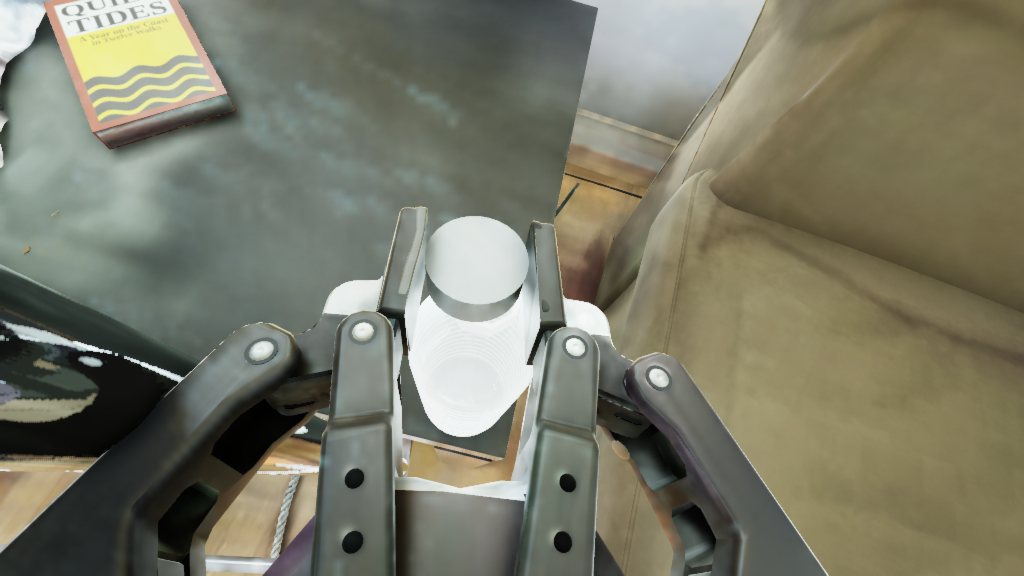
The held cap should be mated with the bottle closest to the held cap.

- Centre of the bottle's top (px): (486,293)
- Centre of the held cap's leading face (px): (474,278)
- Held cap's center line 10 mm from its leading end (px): (477,261)
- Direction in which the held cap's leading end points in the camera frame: [-0.14, 0.47, 0.87]
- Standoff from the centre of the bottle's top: 9 mm
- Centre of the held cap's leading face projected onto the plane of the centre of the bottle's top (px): (473,290)
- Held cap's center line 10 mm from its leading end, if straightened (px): (476,263)
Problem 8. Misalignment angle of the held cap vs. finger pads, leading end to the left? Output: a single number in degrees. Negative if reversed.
0
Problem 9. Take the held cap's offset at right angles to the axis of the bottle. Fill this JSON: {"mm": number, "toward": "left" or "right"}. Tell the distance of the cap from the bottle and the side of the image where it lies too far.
{"mm": 4, "toward": "left"}
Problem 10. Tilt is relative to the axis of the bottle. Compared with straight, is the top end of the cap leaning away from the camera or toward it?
Away
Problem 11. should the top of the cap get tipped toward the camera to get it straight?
yes
